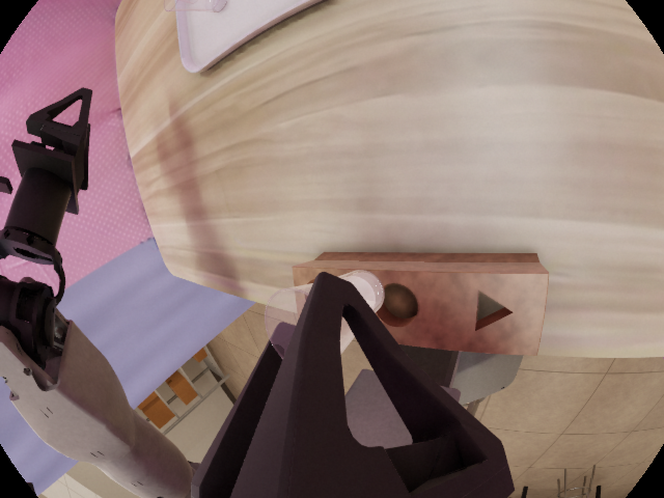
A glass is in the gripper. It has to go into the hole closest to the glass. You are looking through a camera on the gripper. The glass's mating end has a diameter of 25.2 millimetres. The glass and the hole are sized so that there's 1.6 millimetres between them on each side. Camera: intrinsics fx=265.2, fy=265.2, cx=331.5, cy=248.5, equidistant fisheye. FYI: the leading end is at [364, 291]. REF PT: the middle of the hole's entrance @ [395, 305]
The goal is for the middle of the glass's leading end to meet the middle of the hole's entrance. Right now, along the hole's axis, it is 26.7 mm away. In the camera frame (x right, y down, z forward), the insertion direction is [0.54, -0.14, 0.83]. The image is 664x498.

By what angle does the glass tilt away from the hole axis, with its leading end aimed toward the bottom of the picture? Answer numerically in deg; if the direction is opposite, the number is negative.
0

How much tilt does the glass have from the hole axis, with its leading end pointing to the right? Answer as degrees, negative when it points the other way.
-2

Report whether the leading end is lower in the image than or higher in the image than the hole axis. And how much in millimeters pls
16 mm higher

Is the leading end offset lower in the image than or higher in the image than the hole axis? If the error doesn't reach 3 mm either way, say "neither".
Higher

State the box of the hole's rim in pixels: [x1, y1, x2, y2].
[374, 283, 417, 327]

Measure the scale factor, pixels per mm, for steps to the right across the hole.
1.6

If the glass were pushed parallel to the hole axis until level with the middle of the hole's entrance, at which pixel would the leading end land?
[383, 279]

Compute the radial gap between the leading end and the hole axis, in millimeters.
18
